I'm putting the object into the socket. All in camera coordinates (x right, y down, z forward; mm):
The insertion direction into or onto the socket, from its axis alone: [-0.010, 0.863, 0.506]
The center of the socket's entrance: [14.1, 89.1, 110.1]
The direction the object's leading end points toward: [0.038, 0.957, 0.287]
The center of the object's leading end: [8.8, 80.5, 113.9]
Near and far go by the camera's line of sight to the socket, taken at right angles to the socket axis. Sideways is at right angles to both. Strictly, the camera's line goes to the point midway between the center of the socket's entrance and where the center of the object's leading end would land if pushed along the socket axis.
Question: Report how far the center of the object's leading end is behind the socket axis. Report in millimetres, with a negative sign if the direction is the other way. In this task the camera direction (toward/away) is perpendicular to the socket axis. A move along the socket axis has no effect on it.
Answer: 6.1

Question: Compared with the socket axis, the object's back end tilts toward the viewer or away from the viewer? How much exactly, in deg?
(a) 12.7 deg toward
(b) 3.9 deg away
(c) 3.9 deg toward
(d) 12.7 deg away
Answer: d

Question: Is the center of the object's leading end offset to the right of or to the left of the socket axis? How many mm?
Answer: left, 7.0 mm

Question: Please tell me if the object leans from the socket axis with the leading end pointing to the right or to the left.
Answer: right
